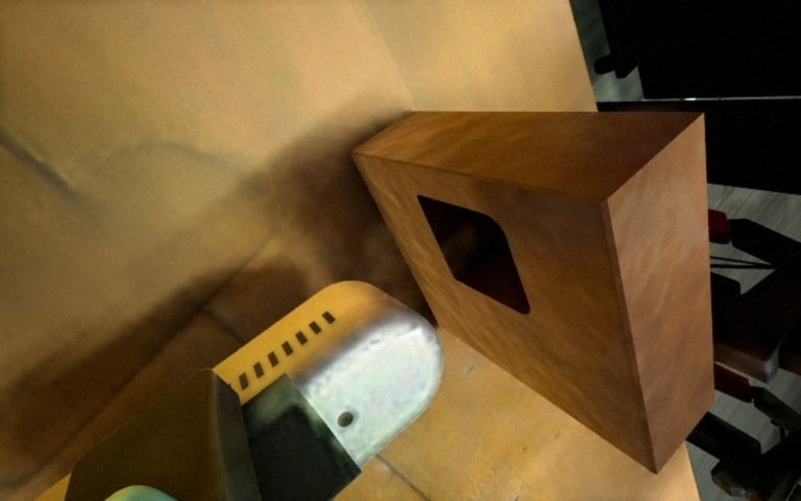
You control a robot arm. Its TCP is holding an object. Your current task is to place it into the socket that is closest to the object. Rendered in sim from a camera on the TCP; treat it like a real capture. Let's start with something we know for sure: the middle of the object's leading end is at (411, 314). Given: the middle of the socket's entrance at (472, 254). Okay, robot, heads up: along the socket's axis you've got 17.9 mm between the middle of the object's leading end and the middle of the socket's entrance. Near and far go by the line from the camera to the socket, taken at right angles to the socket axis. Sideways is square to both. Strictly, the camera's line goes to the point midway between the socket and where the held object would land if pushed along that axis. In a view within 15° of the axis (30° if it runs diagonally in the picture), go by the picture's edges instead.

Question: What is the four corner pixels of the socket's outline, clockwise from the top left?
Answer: (414, 193), (499, 217), (535, 320), (453, 278)

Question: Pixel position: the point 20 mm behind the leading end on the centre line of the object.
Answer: (330, 380)

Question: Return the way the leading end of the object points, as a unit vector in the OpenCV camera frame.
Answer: [0.77, -0.57, 0.28]

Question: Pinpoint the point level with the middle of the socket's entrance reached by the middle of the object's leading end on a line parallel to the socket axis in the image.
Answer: (474, 262)

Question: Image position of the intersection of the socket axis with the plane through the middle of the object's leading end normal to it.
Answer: (408, 307)

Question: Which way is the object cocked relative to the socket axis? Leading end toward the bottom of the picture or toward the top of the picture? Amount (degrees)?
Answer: down, 1 degree

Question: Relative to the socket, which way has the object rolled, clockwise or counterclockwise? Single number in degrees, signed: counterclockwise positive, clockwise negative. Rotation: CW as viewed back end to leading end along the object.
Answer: +8

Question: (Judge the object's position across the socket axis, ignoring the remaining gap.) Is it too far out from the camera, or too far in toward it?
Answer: Too far out from the camera, 1.8 mm.

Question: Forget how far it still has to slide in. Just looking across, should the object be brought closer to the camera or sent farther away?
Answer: closer

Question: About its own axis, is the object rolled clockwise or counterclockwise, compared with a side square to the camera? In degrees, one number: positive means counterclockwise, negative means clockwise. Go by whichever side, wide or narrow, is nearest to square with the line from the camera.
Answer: -31
